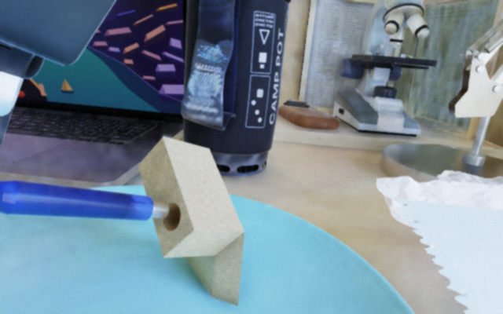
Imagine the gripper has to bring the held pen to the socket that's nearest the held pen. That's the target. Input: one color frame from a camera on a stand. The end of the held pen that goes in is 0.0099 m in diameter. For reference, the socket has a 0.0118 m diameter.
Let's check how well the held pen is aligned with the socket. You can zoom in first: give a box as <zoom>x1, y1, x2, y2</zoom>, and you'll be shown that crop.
<zoom>100, 150, 230, 280</zoom>
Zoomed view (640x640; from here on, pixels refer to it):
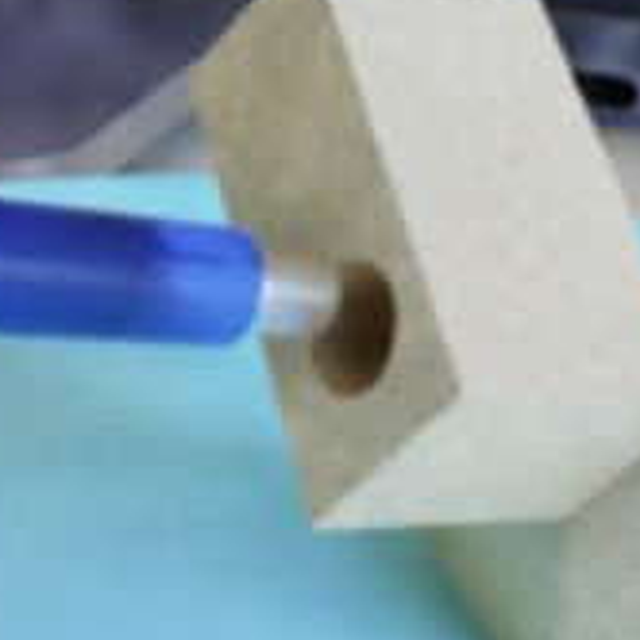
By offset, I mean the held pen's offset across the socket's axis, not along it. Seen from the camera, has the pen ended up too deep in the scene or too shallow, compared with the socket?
Too deep
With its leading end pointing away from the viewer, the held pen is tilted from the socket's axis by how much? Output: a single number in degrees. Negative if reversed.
0
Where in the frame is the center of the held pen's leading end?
[322, 295]
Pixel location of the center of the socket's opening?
[351, 328]
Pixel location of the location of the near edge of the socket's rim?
[395, 331]
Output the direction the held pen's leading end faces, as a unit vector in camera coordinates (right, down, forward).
[0.64, 0.18, 0.75]
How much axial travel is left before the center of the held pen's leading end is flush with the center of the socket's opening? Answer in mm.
2.0 mm
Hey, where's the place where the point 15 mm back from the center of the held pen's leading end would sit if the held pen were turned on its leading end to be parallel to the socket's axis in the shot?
[163, 283]
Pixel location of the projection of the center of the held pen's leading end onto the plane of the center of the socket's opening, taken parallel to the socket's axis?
[341, 297]
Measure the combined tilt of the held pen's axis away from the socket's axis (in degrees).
0
